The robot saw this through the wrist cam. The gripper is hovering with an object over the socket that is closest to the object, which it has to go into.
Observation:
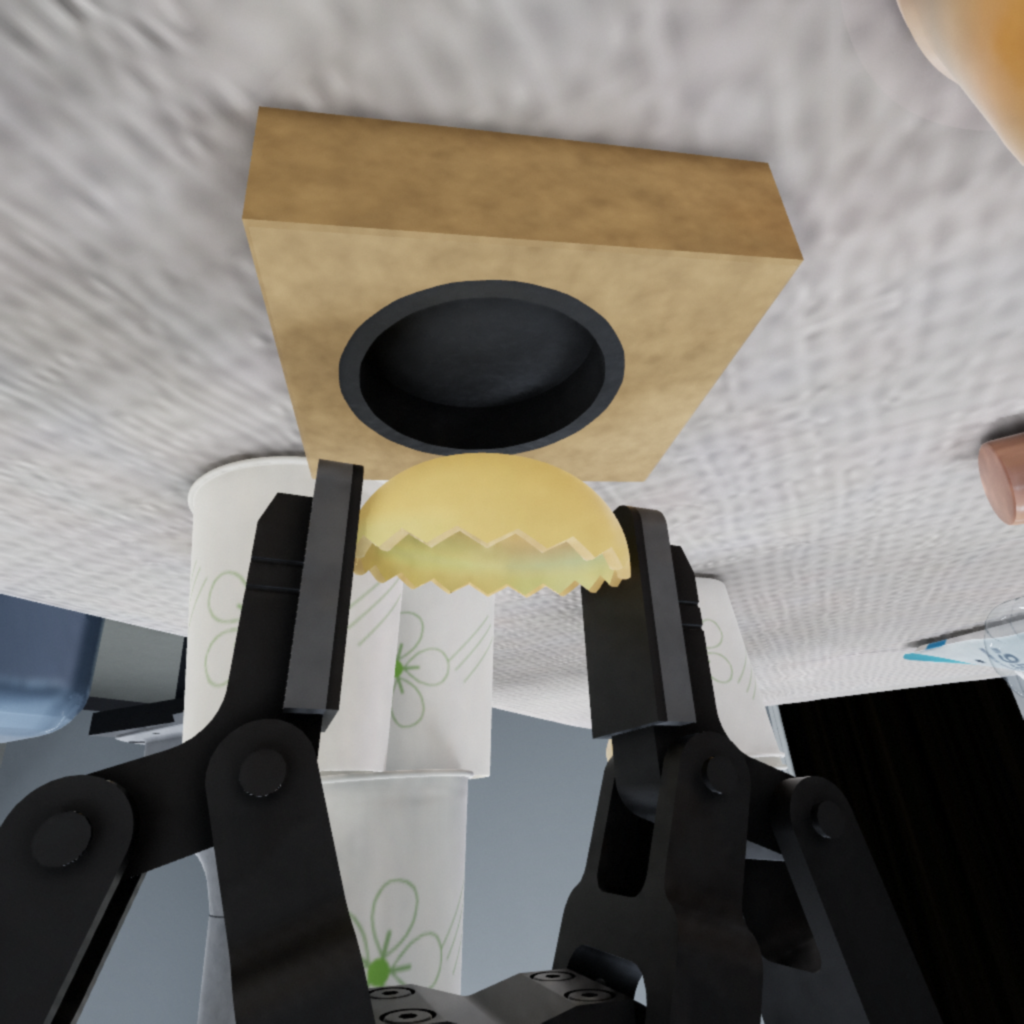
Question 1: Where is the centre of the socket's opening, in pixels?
(483, 386)
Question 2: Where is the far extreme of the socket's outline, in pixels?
(488, 449)
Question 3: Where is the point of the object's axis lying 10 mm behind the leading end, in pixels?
(490, 527)
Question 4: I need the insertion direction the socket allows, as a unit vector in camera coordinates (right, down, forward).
[-0.07, -0.90, 0.42]
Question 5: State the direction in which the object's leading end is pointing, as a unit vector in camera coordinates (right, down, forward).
[0.04, -0.96, 0.28]
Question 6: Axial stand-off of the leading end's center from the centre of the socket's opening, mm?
18.8 mm
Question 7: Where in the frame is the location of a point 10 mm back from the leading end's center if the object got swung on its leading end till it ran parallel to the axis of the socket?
(497, 524)
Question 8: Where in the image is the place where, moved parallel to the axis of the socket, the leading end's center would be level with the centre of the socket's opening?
(487, 384)
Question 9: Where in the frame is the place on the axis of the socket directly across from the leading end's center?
(489, 473)
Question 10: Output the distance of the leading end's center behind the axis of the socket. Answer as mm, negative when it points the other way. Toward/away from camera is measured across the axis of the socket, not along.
-0.4
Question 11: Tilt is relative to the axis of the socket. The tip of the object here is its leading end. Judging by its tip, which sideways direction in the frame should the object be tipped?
Left
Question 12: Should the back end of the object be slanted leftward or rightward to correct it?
It should be slanted rightward.
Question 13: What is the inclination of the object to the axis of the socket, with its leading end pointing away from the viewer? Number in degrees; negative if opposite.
-9
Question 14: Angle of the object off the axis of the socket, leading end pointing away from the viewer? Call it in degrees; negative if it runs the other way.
-9
